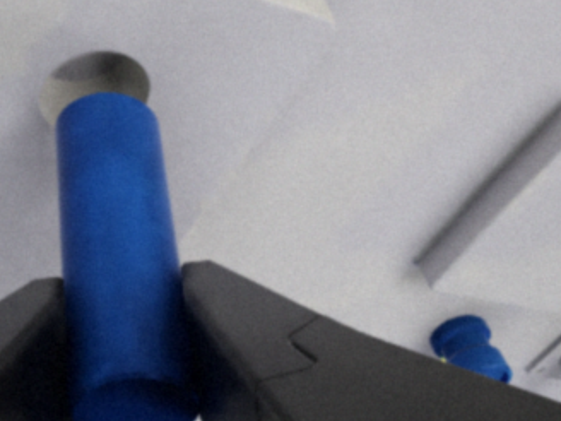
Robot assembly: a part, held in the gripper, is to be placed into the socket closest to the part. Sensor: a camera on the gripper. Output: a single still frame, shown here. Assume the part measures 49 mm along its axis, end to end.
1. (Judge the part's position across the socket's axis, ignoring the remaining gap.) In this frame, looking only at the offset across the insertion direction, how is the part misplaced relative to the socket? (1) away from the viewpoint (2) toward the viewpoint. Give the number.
2
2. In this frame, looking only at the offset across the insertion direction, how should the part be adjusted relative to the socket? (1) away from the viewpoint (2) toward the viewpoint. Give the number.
1
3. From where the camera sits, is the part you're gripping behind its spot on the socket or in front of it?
In front
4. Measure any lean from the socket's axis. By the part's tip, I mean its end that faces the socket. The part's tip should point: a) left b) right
a
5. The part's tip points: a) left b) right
b
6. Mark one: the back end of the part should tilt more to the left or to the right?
right
